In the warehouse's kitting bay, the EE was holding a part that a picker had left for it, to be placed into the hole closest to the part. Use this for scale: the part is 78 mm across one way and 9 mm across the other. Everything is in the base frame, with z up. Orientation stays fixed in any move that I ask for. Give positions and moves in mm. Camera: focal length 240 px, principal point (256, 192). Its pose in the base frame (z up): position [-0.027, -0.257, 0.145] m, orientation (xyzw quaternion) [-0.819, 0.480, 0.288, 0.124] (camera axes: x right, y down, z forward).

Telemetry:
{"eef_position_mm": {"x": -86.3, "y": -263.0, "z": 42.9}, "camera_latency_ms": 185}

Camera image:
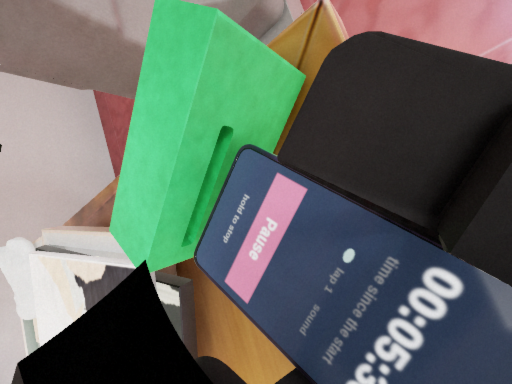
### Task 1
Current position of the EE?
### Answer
{"x": -86.3, "y": -263.0, "z": 42.9}
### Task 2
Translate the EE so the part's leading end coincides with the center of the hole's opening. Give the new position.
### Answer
{"x": -83.2, "y": -255.0, "z": 47.4}
